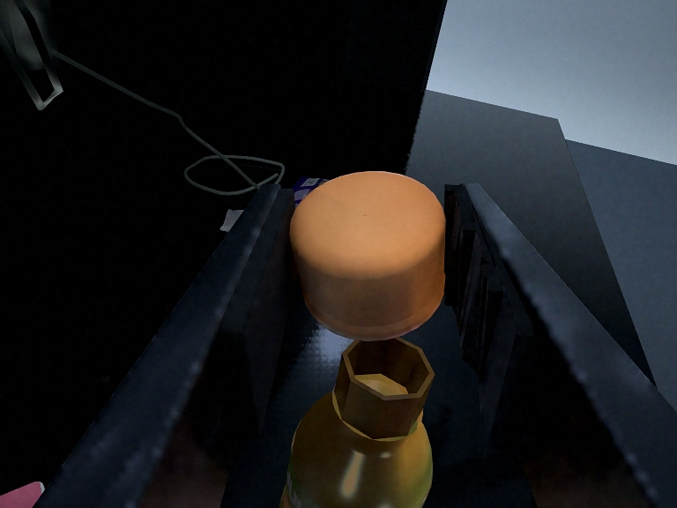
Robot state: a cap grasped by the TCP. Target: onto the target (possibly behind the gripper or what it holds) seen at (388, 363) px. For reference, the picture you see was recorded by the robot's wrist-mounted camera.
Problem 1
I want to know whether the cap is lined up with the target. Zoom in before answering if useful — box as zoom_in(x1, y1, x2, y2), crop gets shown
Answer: zoom_in(140, 108, 540, 508)
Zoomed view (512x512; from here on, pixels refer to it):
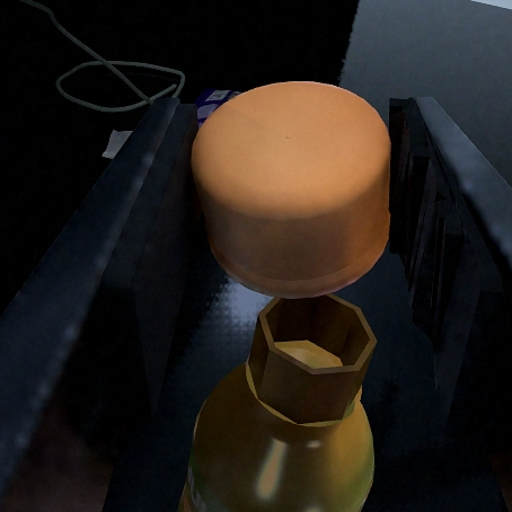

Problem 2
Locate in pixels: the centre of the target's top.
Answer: (317, 327)

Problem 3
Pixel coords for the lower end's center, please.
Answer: (297, 221)

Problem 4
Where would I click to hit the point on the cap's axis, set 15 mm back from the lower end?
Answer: (289, 157)

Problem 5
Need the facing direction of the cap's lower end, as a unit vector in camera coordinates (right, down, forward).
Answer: [0.13, 0.69, 0.72]

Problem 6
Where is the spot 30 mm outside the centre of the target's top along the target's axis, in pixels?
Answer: (351, 211)

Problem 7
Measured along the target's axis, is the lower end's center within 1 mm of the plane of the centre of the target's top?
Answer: No

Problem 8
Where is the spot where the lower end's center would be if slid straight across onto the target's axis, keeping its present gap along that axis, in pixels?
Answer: (353, 204)

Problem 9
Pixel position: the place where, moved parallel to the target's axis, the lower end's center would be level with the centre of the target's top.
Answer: (267, 349)

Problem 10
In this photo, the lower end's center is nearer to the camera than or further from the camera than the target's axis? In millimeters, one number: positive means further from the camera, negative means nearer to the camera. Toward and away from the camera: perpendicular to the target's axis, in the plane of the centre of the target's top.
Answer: -10.1

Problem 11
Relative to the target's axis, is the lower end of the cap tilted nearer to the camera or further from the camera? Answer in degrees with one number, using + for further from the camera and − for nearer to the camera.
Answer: 19

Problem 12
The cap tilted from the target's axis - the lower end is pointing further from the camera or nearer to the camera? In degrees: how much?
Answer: Further, 19°

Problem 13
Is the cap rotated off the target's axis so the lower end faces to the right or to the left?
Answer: Right

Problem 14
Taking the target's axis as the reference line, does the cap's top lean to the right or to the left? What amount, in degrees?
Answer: Left, 12°

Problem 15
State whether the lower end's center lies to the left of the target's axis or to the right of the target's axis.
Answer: Left
